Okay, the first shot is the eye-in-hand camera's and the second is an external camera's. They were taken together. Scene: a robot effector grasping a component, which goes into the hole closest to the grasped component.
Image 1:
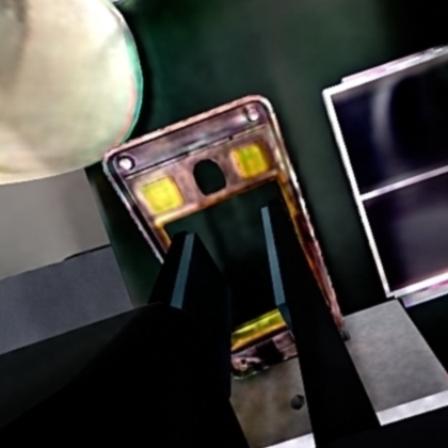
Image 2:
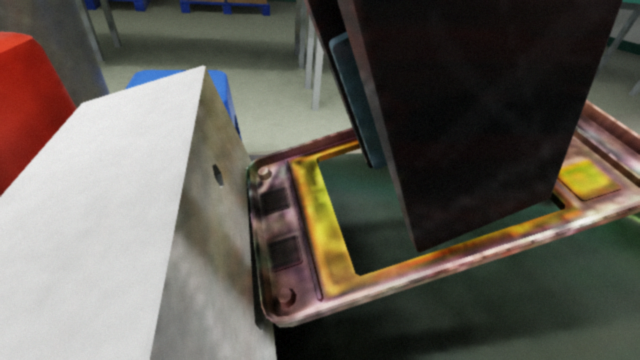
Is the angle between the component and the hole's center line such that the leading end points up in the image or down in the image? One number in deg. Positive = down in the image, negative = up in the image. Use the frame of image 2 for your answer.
0
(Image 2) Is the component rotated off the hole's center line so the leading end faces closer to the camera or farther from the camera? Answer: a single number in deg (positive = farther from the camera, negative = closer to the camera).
1
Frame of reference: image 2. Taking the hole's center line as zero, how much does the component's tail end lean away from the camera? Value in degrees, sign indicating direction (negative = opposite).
-1
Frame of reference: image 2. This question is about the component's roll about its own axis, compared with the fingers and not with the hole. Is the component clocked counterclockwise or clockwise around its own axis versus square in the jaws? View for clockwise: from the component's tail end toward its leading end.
Counterclockwise
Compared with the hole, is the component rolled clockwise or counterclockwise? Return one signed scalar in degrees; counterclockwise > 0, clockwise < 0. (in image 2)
8
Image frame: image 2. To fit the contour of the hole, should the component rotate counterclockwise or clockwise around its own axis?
Clockwise
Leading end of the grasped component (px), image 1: [290, 352]
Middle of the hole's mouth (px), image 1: [290, 353]
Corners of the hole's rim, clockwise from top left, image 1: [234, 366], [347, 328], [351, 339], [233, 378]
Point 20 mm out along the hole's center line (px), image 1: [273, 318]
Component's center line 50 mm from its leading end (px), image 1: [244, 253]
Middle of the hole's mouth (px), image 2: [253, 232]
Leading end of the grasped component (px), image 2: [255, 232]
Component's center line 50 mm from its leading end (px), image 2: [438, 173]
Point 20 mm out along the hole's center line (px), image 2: [326, 208]
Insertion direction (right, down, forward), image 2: [-0.95, 0.31, -0.03]
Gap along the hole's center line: 0 mm
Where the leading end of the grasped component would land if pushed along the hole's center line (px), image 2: [253, 233]
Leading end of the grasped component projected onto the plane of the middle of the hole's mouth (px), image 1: [291, 353]
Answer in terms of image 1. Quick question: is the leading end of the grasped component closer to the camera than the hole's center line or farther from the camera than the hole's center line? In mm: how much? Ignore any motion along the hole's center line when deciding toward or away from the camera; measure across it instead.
0 mm
